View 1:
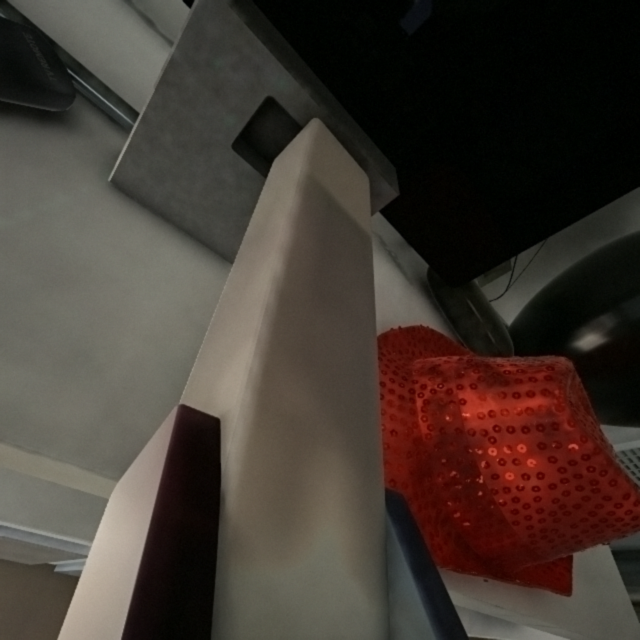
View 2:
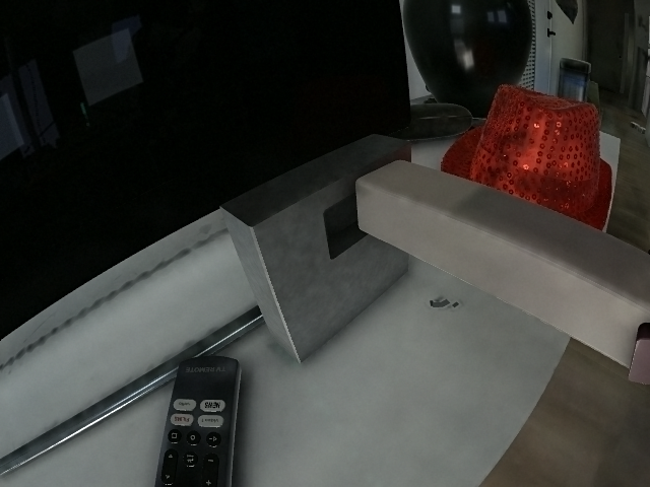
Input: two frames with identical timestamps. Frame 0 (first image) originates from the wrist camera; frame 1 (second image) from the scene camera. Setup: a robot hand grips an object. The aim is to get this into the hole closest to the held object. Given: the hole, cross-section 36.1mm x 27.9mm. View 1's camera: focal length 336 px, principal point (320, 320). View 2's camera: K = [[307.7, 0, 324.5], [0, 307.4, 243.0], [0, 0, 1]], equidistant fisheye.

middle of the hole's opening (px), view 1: (282, 154)
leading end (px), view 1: (322, 168)
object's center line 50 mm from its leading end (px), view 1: (310, 233)
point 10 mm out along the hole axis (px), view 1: (279, 165)
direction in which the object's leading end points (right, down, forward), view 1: [0.08, -0.73, 0.67]
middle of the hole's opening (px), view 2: (354, 219)
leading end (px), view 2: (377, 192)
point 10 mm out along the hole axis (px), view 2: (370, 226)
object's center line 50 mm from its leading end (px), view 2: (470, 229)
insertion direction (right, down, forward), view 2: [-0.67, -0.38, 0.64]
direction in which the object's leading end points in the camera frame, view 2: [-0.65, -0.38, 0.66]
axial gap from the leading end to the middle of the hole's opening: 2.3 mm
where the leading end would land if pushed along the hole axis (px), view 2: (374, 191)
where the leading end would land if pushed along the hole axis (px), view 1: (322, 166)

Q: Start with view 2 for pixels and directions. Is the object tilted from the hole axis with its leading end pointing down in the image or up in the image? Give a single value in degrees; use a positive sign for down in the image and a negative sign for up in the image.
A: -0.5

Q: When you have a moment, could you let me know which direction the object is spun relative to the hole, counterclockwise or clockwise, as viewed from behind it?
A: Clockwise

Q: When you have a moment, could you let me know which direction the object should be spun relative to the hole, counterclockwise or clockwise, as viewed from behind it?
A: Counterclockwise

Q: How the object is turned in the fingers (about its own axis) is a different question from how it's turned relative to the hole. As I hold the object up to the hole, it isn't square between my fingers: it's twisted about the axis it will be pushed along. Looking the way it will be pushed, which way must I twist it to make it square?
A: Counterclockwise

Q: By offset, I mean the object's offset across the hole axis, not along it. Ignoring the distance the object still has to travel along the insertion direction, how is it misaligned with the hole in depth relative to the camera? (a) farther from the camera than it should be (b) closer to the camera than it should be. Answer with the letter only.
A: a

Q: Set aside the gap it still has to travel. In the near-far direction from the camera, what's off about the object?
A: It's too far from the camera.

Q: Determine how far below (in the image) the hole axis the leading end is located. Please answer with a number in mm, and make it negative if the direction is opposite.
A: -16.5

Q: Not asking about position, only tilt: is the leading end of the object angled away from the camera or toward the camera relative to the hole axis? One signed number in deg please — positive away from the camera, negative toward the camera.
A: 1.4

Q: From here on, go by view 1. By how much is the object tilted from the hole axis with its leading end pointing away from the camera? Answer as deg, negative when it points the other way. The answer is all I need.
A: 1.1
